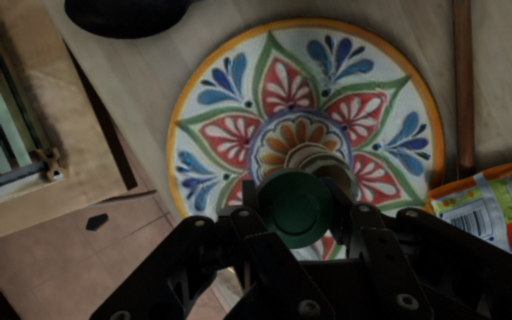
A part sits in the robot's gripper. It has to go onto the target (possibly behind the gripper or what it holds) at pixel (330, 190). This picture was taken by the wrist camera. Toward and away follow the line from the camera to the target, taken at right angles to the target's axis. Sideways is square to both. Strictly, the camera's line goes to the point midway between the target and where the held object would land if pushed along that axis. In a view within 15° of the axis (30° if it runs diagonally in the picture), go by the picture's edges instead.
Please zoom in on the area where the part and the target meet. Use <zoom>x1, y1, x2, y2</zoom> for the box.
<zoom>140, 70, 380, 310</zoom>
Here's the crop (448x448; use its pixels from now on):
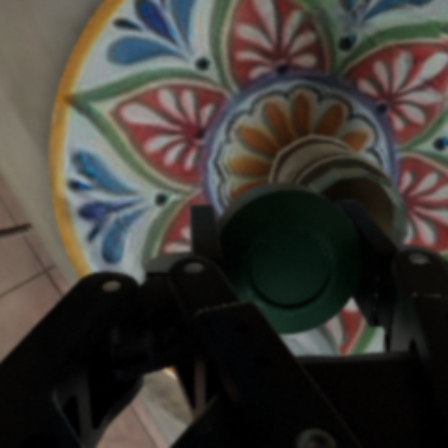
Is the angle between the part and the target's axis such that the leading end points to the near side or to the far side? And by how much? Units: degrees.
near side, 4°
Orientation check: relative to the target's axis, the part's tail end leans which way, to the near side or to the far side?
far side
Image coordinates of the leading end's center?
(278, 247)
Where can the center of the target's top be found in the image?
(355, 225)
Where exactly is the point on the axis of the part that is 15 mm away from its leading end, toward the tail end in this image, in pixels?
(288, 264)
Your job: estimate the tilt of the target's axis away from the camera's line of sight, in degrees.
19°
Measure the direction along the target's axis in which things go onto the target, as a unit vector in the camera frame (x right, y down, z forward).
[0.03, -0.14, 0.99]
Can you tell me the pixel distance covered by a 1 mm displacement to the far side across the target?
3.0
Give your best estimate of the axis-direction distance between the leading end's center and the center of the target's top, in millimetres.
15.6 mm
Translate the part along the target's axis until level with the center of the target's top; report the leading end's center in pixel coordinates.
(274, 233)
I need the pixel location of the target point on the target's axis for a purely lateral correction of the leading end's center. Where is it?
(367, 238)
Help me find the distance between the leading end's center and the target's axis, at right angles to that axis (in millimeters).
26.3 mm
